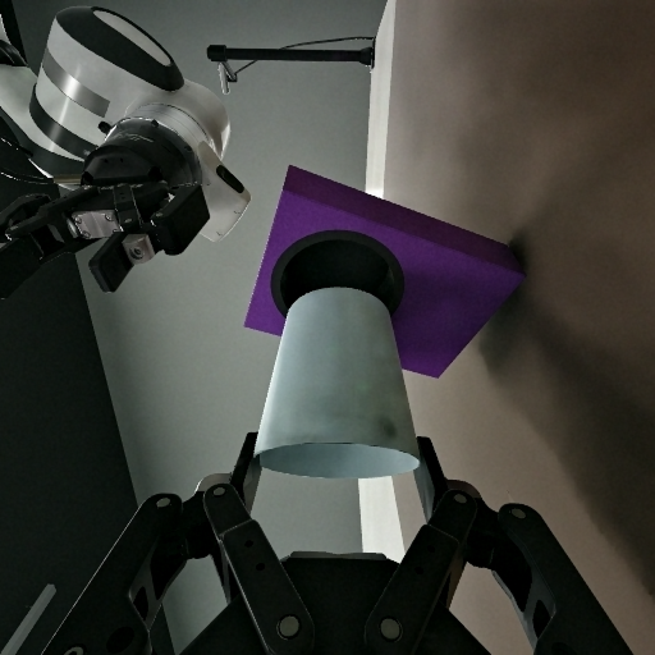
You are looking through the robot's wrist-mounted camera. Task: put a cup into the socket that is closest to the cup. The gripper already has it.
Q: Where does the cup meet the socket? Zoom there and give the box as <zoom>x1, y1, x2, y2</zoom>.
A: <zoom>170, 170, 500, 500</zoom>
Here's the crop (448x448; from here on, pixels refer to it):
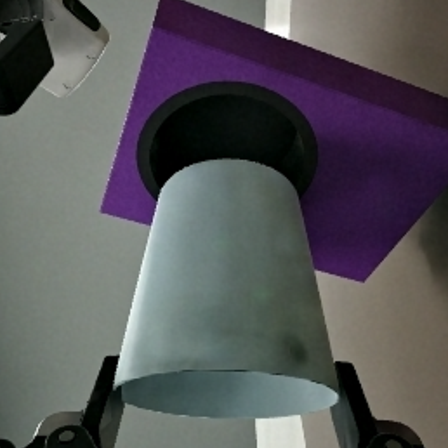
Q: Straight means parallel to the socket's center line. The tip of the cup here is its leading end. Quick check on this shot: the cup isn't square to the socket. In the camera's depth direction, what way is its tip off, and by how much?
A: Toward the camera, 16°
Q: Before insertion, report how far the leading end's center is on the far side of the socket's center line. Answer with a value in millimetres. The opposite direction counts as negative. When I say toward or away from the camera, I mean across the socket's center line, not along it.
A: 11.3
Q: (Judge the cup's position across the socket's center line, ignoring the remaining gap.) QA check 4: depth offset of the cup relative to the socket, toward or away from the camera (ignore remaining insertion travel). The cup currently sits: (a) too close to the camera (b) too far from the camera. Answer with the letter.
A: b
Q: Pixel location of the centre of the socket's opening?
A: (226, 163)
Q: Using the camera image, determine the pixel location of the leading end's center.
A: (228, 194)
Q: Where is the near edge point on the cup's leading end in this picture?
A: (228, 155)
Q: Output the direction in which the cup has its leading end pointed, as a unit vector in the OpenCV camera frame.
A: [0.03, -0.85, 0.52]
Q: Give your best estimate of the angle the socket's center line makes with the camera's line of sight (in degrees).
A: 37 deg
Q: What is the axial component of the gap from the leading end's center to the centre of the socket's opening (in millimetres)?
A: 6.8 mm
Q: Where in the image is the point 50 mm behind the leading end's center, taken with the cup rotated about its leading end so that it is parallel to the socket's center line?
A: (229, 286)
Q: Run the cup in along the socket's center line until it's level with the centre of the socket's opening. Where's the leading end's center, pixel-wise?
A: (228, 184)
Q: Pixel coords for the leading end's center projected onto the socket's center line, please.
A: (226, 173)
